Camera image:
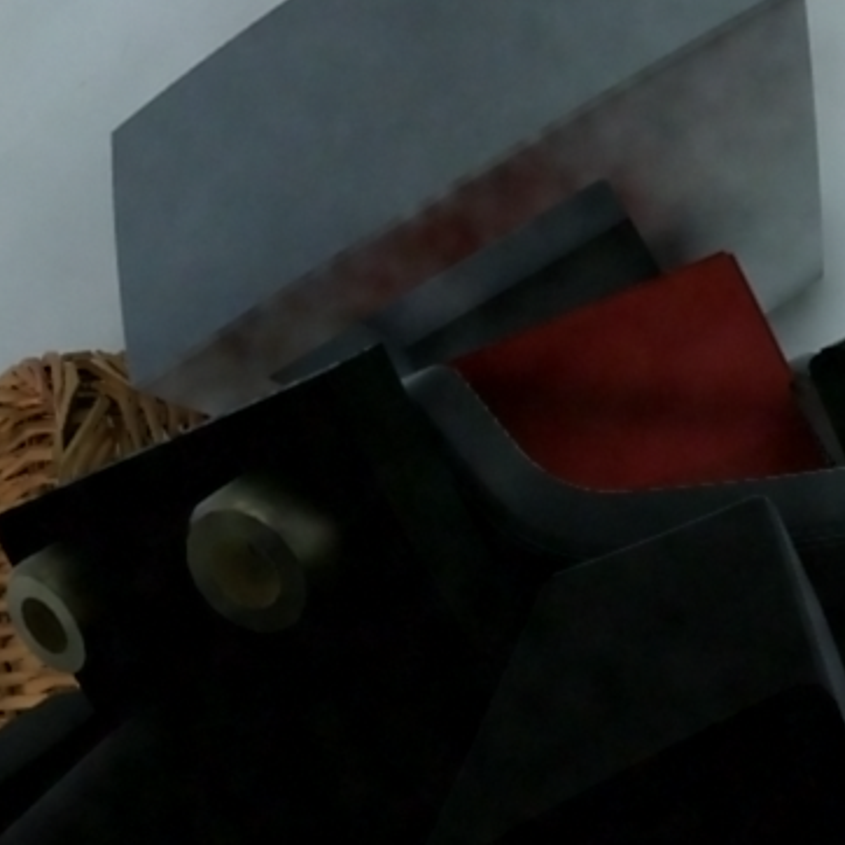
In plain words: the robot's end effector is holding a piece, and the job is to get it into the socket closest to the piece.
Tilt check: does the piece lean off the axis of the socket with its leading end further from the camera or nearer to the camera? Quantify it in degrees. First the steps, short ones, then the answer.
Leading end at (590, 365)
20 mm back along its center line: (634, 477)
If it were straight, that would be at (645, 472)
The difference has a component of 0.8 px further from the camera
At about 1.26 px/mm, that's 0.8 / 1.26 = 0.6 mm
Its rear end leans asin(0.6 / 20) = 2° that way, so its leading end points nearer to the camera
Answer: nearer, 2°

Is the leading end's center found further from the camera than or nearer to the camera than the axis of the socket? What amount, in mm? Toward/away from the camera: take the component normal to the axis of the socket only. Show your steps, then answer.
Leading end at (590, 365), socket at (503, 341)
Gap along the axis ≈ 4.0 mm
Pushed straight in, it lands at (580, 344)
Its miss has a component of 35.0 px further from the camera
Scale that way ≈ 2.52 px/mm
Offset = 35.0 / 2.52 = 13.9 mm
Answer: further, 13.9 mm

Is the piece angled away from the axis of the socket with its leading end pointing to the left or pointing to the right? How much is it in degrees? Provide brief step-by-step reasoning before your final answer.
Leading end at (590, 365)
20 mm back along its center line: (634, 477)
If it were straight, that would be at (645, 472)
The difference has a component of 11.9 px to the left
At about 6.5 px/mm, that's 11.9 / 6.5 = 1.8 mm
Its rear end leans asin(1.8 / 20) = 5° that way, so its leading end points to the right
Answer: right, 5°

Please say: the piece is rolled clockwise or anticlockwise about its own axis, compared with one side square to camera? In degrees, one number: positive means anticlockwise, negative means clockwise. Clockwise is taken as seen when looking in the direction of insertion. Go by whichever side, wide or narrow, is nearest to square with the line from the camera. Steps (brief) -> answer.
Across its leading end, its midline runs from (451, 418) to (730, 306)
Square to the camera, that would run from (449, 416) to (730, 309)
So it's rolled about 3° anticlockwise
Answer: 3

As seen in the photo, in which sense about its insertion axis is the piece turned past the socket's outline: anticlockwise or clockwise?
clockwise

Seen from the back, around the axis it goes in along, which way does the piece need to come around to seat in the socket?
Counterclockwise

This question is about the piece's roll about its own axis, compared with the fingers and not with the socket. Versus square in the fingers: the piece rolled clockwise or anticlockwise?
clockwise
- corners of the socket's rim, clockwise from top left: (264, 378), (604, 175), (683, 308), (441, 443)
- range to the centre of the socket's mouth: 11.4 cm
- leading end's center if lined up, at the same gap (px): (513, 364)
